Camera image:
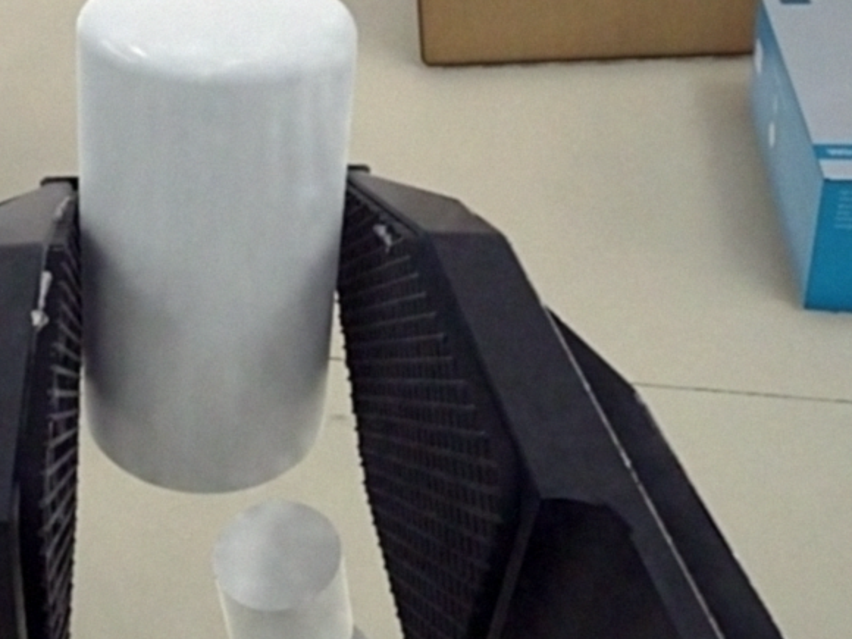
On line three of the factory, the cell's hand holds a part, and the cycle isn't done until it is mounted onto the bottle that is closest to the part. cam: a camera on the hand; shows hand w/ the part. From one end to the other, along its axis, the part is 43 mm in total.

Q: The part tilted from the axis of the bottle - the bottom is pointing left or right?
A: Left
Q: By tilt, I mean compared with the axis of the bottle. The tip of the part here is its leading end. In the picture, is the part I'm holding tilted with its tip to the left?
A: Yes
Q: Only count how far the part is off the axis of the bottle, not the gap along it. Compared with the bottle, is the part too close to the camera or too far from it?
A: Too far
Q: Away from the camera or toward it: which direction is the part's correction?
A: Toward the camera.
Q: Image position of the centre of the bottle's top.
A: (275, 547)
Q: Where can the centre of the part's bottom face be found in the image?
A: (204, 405)
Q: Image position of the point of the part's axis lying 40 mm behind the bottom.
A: (217, 32)
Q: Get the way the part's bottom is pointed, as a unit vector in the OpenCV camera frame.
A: [-0.03, 0.89, 0.46]
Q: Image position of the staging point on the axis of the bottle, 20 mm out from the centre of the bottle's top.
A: (249, 414)
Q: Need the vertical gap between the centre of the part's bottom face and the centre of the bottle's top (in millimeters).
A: 21.6 mm
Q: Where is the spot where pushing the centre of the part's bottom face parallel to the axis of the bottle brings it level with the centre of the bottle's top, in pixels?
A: (236, 549)
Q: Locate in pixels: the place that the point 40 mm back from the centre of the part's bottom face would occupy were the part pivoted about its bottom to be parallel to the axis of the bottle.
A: (125, 44)
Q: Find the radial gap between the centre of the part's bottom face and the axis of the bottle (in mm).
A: 4.4 mm
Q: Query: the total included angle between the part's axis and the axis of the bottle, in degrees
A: 11°
